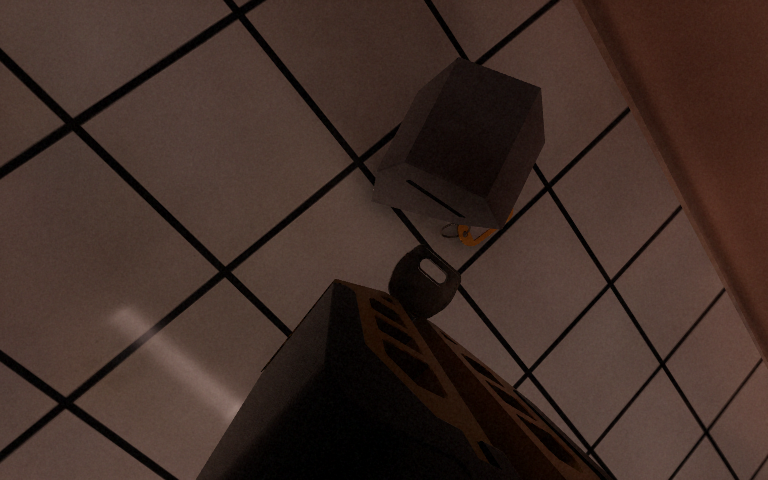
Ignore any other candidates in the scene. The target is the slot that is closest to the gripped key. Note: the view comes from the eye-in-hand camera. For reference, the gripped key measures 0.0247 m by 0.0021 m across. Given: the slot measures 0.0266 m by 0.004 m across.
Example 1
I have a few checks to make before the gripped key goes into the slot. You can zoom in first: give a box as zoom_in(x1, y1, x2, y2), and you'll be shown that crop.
zoom_in(360, 170, 560, 370)
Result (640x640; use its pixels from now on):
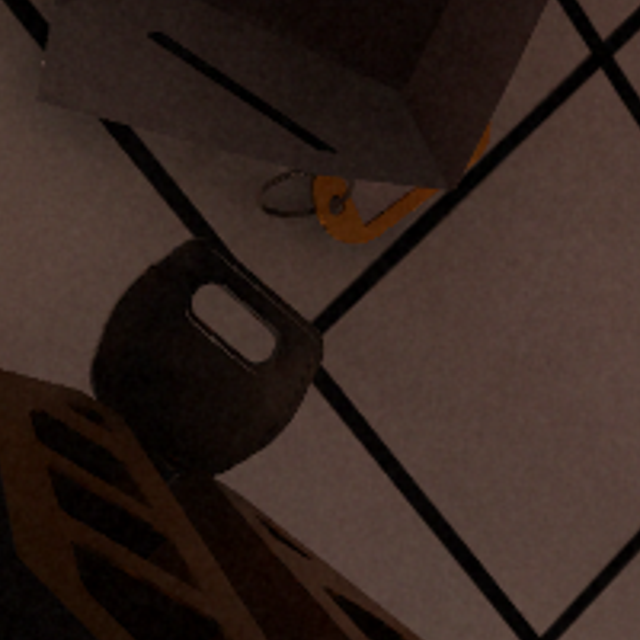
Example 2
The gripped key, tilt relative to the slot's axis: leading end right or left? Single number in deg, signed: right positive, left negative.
13
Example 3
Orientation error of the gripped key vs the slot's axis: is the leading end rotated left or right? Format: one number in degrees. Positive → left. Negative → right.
-13
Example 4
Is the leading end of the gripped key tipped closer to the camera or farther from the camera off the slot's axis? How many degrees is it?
3 degrees farther
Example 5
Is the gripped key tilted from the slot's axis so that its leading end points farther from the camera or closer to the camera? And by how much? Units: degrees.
3 degrees farther
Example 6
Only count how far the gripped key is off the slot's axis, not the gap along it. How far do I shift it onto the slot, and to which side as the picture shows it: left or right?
12 mm to the left
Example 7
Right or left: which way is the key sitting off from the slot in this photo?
right
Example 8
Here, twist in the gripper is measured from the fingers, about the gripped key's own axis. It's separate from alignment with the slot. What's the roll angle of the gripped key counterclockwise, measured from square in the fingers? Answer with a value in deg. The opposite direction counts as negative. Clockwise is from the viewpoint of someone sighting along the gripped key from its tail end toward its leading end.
9
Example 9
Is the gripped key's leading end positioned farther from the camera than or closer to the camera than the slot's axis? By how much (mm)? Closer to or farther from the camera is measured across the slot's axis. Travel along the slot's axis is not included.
7 mm farther
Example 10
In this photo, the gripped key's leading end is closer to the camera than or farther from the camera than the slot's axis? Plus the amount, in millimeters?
7 mm farther
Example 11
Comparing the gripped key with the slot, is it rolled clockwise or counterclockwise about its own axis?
Counterclockwise
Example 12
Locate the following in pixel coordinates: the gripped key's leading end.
x=265, y=285
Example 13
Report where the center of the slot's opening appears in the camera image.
x=245, y=95
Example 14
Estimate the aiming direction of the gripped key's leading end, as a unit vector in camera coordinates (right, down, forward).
[0.64, -0.76, 0.06]
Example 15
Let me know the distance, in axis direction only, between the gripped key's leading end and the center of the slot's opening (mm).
17
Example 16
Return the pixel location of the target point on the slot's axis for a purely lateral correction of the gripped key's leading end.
x=175, y=234
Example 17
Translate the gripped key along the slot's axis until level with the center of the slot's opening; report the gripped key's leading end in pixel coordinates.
x=331, y=152
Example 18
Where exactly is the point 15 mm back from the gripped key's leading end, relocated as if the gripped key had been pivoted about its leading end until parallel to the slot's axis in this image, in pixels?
x=207, y=400
